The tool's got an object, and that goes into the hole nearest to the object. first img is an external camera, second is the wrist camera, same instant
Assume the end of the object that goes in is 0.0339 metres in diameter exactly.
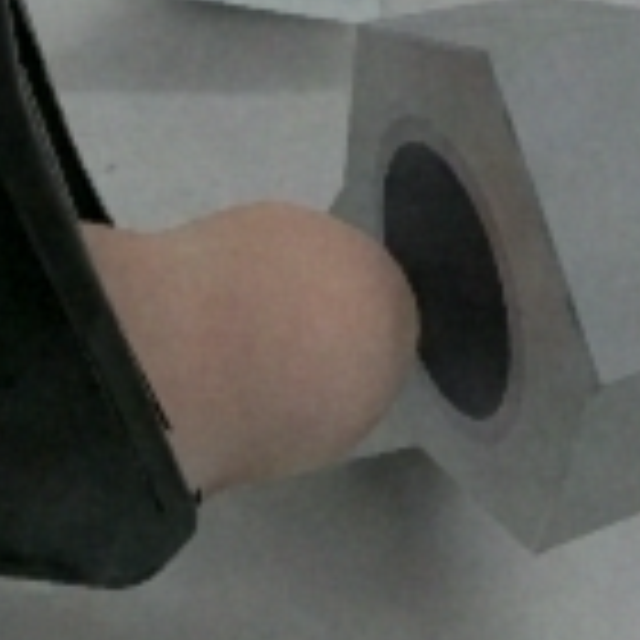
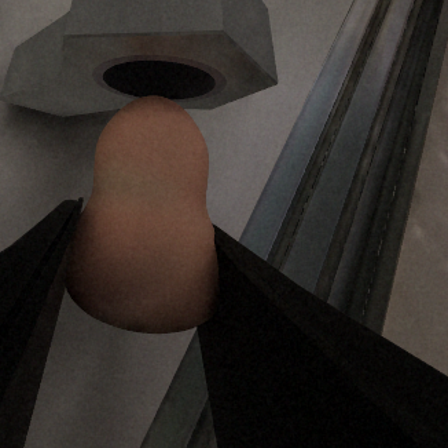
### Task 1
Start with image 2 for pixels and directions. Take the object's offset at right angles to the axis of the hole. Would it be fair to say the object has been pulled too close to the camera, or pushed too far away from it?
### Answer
pushed
